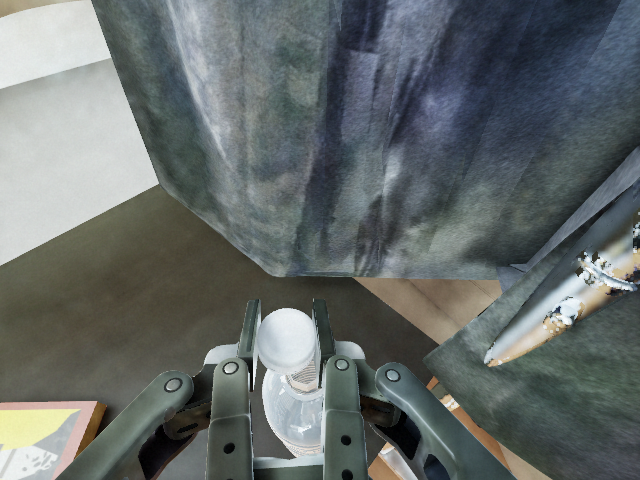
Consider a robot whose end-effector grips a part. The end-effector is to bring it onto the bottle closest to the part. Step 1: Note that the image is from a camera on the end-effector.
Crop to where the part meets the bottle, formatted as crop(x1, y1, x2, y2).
crop(240, 300, 350, 410)
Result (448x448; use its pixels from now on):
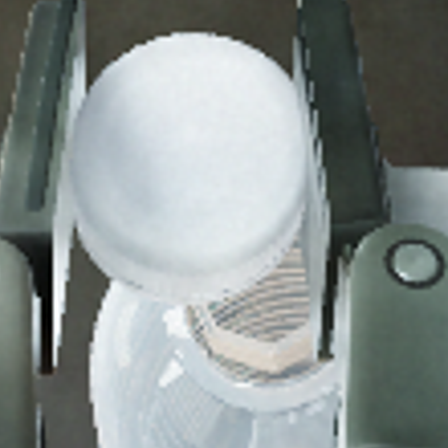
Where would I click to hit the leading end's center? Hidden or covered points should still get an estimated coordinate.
(190, 181)
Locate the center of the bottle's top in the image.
(265, 265)
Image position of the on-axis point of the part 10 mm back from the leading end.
(193, 150)
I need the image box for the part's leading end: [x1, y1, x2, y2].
[70, 71, 306, 305]
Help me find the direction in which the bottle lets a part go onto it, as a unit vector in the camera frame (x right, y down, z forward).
[0.02, 0.63, 0.77]
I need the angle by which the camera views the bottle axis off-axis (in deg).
18
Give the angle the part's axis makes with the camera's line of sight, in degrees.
20
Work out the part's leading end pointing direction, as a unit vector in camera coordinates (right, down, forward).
[-0.11, 0.63, 0.77]
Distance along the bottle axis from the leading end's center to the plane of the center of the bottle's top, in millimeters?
29.3 mm
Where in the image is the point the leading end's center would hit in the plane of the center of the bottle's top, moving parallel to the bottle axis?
(212, 260)
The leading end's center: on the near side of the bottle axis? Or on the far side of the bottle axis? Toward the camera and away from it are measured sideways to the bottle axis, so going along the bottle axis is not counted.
Far side
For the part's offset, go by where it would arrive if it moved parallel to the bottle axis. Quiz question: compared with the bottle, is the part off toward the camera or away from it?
Away from it
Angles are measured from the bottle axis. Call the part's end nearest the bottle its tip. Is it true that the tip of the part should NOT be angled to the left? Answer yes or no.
yes
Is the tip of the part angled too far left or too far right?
Too far left
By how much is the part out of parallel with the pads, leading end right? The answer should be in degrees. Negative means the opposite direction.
-1
